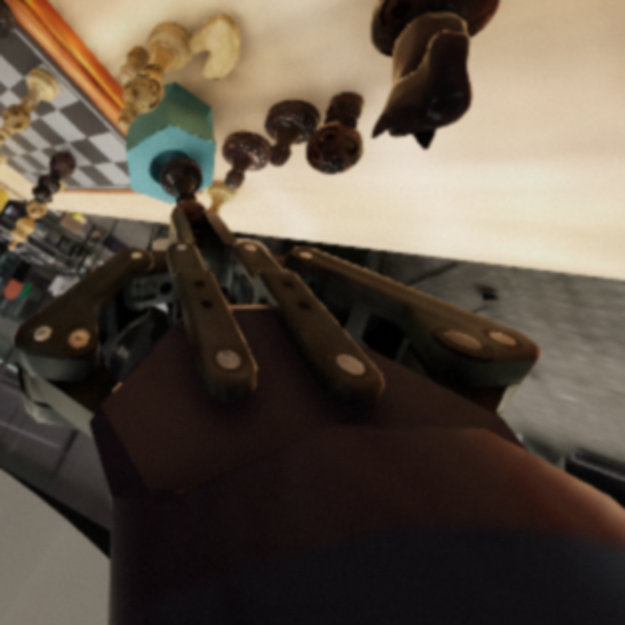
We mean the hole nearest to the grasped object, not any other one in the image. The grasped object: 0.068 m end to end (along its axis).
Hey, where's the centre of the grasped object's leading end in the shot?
(180, 174)
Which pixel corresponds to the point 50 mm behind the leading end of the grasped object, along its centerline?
(191, 226)
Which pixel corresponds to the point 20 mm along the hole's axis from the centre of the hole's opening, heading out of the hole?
(173, 187)
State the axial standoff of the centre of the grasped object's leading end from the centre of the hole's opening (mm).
2 mm
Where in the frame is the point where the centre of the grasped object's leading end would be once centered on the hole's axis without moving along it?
(171, 171)
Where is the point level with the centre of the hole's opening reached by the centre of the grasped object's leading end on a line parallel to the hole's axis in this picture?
(180, 172)
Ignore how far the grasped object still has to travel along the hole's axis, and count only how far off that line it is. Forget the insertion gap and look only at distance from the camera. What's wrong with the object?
Too far from the camera.
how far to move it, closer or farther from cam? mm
closer, 4 mm
